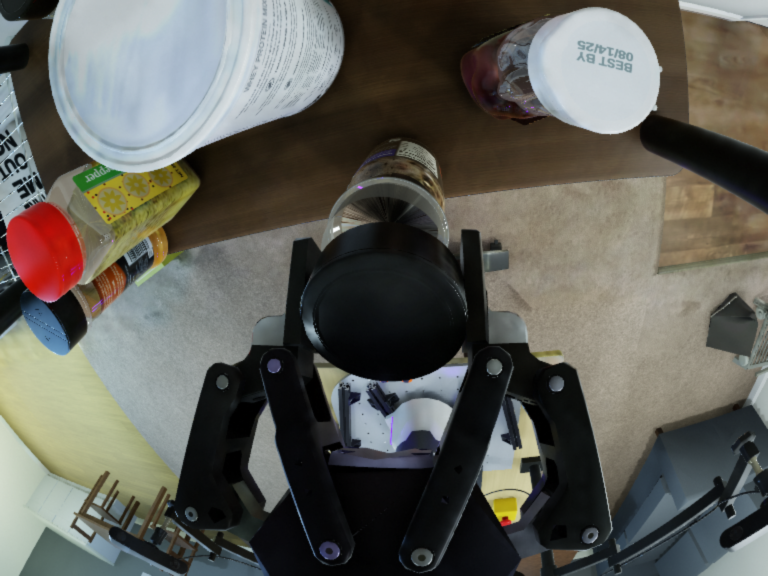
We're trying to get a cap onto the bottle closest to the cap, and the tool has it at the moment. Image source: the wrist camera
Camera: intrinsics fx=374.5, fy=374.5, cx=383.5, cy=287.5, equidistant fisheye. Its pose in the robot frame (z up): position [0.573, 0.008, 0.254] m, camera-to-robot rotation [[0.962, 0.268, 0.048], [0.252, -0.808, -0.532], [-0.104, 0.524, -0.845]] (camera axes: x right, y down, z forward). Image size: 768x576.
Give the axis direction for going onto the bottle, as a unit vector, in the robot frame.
[0.00, 0.00, -1.00]

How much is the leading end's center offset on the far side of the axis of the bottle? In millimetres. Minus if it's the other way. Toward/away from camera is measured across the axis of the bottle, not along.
3.1

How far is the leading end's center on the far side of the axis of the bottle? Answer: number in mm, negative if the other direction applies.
3.1

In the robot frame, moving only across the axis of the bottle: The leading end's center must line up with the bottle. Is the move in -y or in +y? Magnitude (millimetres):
2.8 mm +y

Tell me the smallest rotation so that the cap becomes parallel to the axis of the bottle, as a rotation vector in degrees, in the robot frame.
[-4, -1, 0]

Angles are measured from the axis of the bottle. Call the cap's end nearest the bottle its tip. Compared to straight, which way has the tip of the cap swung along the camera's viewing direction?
Toward the camera

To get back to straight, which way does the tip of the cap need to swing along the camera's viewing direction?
Away from the camera

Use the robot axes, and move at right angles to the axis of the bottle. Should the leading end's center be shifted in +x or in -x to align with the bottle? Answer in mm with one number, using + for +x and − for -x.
-4.6

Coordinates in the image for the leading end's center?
x=387, y=290

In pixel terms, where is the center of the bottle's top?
x=386, y=238

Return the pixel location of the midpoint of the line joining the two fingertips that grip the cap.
x=387, y=237

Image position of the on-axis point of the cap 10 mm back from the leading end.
x=385, y=308

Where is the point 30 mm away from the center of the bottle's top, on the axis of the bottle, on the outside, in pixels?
x=378, y=273

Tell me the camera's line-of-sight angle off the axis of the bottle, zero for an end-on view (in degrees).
25

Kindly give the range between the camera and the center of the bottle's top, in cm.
15.7 cm

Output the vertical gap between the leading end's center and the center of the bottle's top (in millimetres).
34.3

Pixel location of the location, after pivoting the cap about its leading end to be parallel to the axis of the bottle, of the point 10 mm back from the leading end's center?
x=384, y=306
